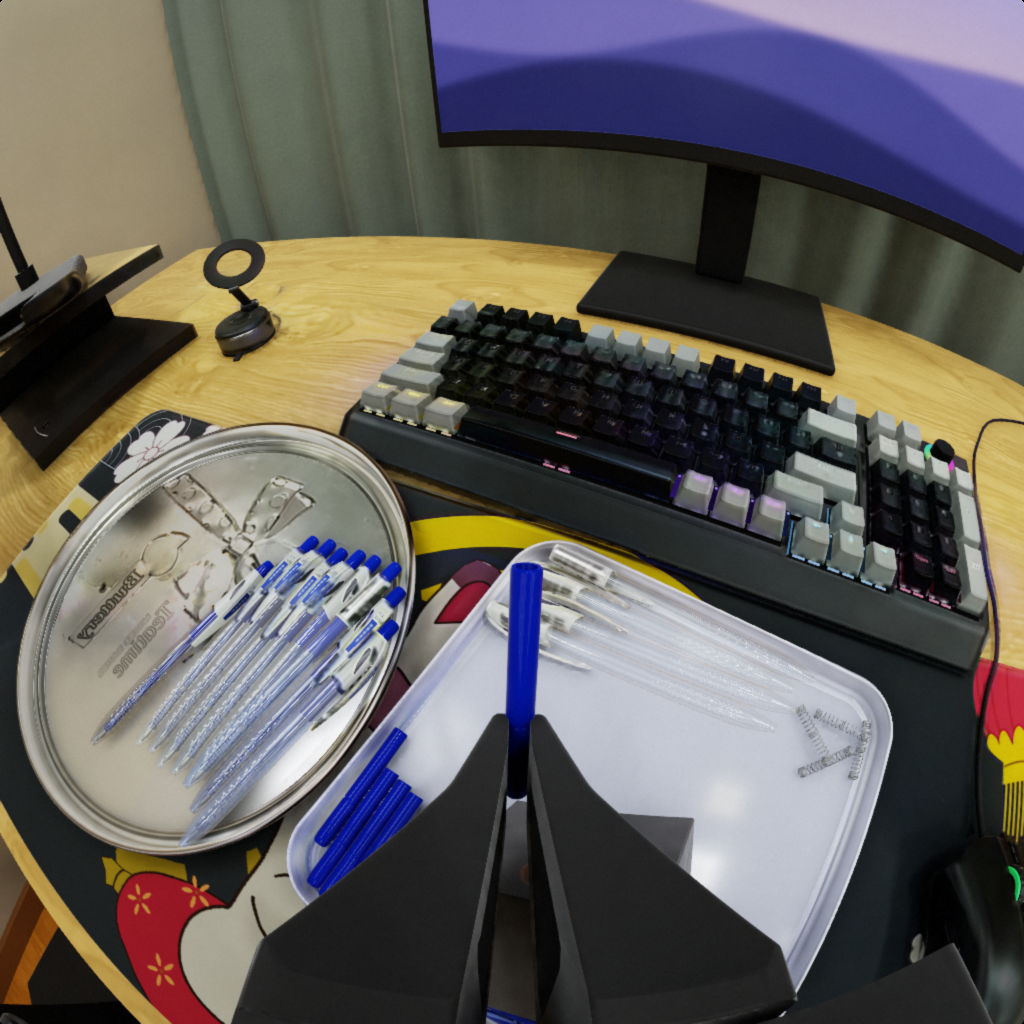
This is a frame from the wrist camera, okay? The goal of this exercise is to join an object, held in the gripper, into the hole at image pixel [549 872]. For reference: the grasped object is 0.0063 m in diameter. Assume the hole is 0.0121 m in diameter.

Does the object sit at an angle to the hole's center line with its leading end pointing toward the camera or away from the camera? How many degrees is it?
Away, 18.1°
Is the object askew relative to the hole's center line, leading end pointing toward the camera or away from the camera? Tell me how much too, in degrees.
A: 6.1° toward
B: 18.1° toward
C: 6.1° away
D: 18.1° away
D
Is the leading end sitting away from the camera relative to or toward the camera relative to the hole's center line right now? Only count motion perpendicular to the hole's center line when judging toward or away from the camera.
Away
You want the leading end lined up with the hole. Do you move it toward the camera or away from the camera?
Toward
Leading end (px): [516, 793]
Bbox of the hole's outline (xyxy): [522, 859, 575, 886]
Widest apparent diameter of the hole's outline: 53 px
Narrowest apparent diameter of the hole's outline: 28 px
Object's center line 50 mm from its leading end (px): [525, 596]
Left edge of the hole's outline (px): [522, 873]
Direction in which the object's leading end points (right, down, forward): [-0.03, 0.98, 0.19]
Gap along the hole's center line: 19.0 mm
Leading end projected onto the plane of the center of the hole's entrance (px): [520, 858]
